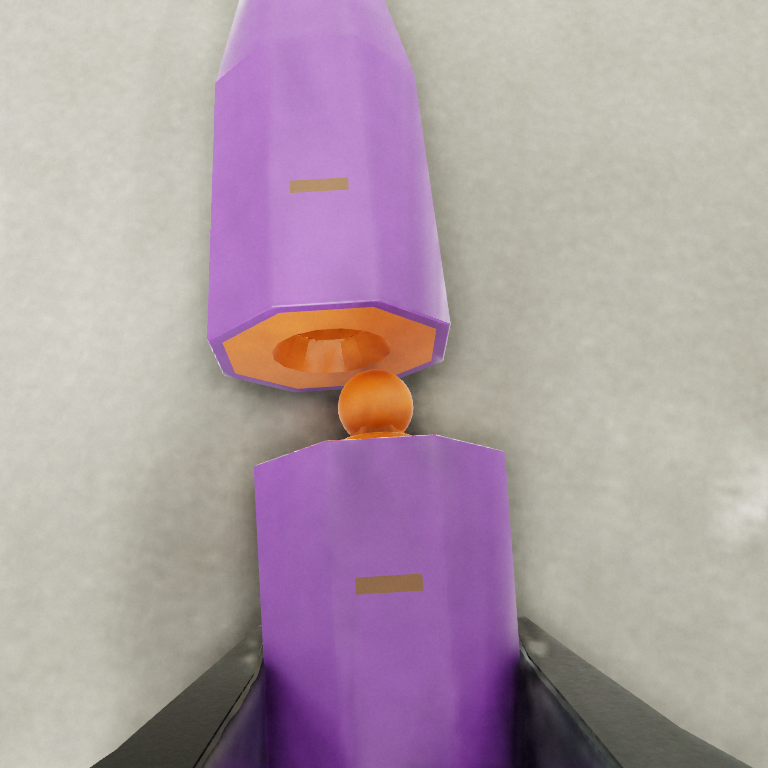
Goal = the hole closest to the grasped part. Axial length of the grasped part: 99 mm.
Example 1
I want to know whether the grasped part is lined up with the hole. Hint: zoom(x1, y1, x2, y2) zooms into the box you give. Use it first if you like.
zoom(200, 210, 600, 610)
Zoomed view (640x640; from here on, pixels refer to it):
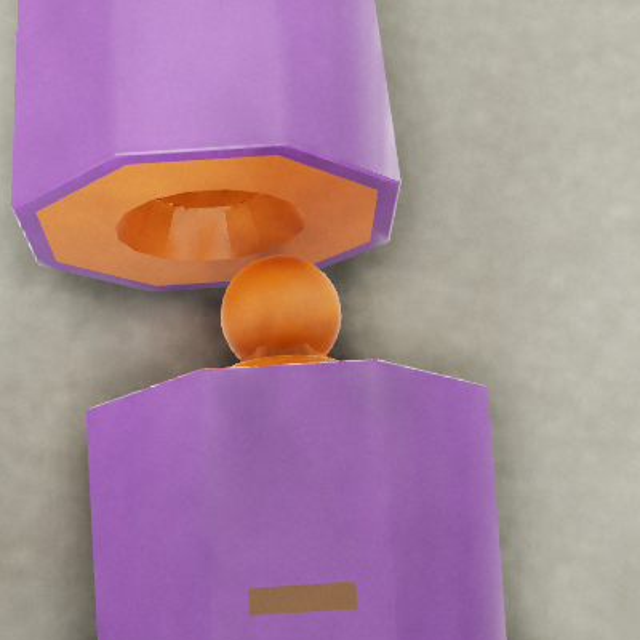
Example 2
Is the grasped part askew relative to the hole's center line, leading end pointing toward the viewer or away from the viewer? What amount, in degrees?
away, 0.7°
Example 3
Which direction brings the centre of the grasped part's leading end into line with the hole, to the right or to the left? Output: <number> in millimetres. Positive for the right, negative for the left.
-5.9
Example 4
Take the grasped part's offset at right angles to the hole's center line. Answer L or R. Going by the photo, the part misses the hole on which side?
R
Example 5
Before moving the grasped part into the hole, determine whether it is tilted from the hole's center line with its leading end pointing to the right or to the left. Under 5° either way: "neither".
neither
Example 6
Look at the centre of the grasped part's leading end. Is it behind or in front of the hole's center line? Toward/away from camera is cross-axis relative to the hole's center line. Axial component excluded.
behind
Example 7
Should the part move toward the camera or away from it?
toward
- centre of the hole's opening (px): (210, 226)
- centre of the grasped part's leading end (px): (277, 259)
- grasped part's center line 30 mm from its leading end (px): (297, 587)
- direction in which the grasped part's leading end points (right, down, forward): [-0.06, -0.94, 0.33]
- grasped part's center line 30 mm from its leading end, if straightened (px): (301, 587)
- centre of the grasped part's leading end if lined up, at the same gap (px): (212, 255)
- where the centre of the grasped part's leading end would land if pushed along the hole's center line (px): (275, 229)
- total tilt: 1.0°
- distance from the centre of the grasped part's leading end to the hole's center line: 6.3 mm
